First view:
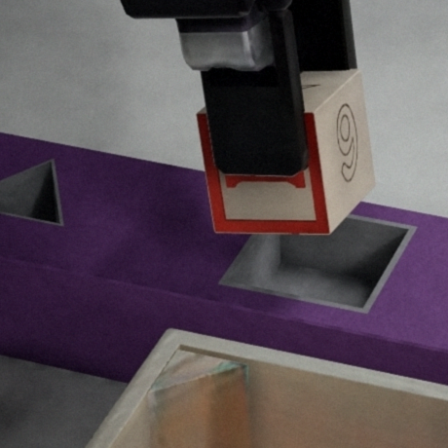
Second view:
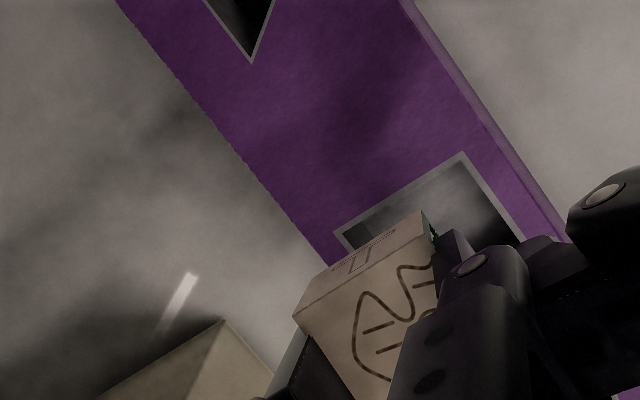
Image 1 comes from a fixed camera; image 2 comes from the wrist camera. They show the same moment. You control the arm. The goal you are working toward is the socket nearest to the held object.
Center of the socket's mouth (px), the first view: (319, 254)
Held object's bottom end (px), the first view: (296, 209)
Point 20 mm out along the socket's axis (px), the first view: (319, 185)
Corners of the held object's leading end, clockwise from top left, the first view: (214, 232), (264, 184), (375, 186), (330, 235)
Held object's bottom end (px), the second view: (400, 295)
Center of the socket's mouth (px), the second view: (438, 249)
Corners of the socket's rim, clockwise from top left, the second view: (341, 233), (461, 158), (537, 266), (417, 330)
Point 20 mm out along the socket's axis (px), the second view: (439, 290)
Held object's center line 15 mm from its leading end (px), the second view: (399, 315)
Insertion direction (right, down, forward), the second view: [0.15, -0.39, 0.91]
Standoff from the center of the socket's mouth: 18.0 mm
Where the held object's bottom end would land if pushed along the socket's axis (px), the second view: (403, 258)
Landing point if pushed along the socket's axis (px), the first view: (297, 272)

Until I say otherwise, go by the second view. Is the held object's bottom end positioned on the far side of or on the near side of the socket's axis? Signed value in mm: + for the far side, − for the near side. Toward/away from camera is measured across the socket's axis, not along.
+3.0

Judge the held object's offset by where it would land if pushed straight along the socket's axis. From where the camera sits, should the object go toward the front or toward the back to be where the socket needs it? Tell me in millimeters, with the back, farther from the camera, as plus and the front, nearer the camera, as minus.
-3.0 mm

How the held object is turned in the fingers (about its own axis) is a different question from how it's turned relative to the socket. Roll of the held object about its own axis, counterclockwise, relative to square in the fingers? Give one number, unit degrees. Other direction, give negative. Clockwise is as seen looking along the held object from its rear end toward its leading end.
-1

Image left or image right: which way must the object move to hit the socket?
Image right

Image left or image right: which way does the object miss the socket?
Image left

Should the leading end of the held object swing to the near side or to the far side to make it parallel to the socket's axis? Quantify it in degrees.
14 degrees to the near side

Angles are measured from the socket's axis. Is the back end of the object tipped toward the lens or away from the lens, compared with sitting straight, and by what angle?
Toward the lens, 14°

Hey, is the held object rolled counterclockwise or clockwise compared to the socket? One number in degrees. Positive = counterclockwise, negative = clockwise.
-1
